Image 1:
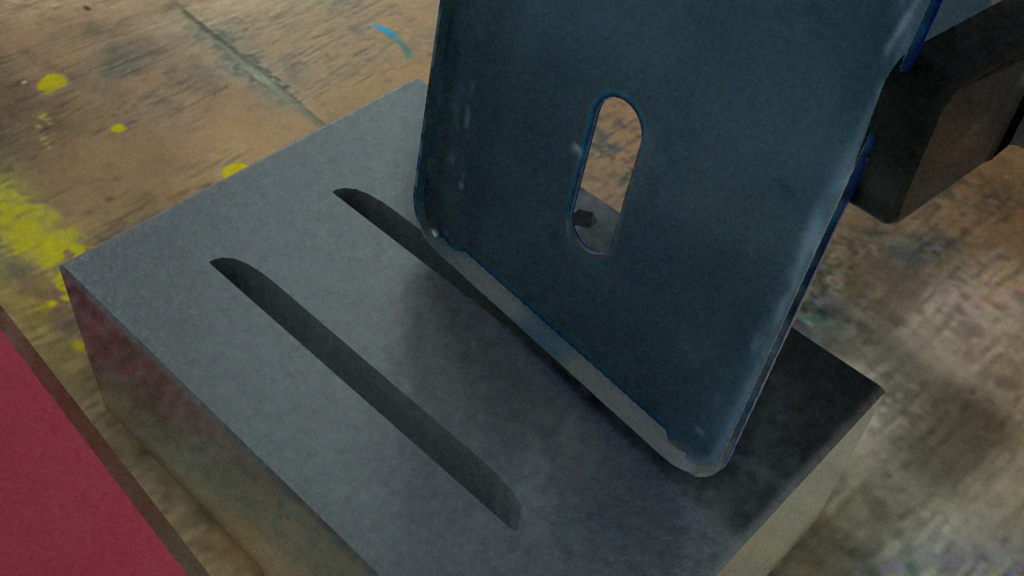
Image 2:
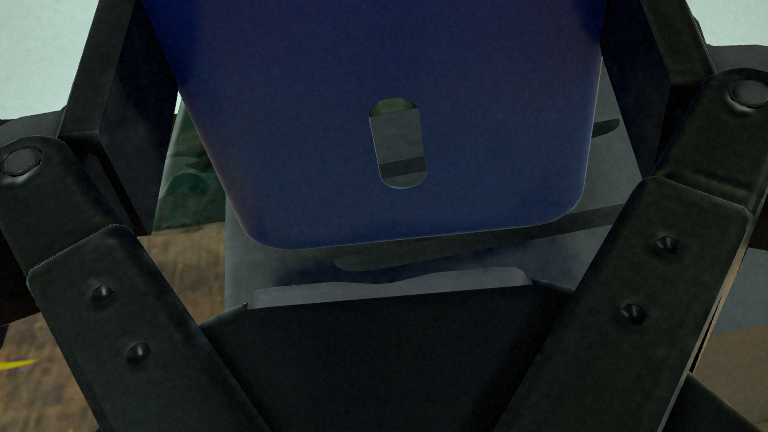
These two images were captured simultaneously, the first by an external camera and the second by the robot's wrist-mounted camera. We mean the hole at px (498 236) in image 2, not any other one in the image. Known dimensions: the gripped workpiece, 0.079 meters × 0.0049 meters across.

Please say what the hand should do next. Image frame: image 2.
Swing the gripped workpiece's tail end 8° away from the camera, pivoting on its leading end. Roll it 6° counterclockwise, as seen from its tail end. Move the gripped workpiece 20 mm right. Then slide it straight in.
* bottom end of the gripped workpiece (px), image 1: (551, 344)
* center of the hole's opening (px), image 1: (480, 290)
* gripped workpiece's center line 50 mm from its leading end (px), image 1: (617, 102)
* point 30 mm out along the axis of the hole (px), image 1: (490, 170)
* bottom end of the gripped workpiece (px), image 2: (413, 234)
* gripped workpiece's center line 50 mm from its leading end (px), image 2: (390, 86)
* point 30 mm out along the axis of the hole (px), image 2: (493, 143)
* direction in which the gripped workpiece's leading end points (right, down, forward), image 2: [0.12, 0.57, 0.81]
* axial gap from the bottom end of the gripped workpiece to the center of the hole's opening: 4 mm
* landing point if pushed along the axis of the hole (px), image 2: (415, 244)
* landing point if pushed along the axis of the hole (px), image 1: (549, 357)
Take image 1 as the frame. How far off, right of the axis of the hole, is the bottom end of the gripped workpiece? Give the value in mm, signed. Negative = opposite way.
14
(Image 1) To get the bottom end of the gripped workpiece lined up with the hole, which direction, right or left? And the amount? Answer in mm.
left, 14 mm
